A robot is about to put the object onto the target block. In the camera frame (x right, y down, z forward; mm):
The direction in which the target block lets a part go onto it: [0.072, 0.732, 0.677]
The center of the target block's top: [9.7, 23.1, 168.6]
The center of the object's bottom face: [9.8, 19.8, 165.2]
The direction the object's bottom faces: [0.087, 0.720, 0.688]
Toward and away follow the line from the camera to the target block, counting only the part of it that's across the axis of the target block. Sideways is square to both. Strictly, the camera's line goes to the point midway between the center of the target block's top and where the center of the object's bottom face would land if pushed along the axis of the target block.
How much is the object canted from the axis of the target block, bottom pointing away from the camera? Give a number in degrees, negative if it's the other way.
1

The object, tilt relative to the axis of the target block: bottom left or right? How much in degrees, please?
Right, 1°

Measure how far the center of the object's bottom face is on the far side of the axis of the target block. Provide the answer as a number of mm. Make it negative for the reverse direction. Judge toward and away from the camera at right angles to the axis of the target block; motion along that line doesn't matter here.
-0.2
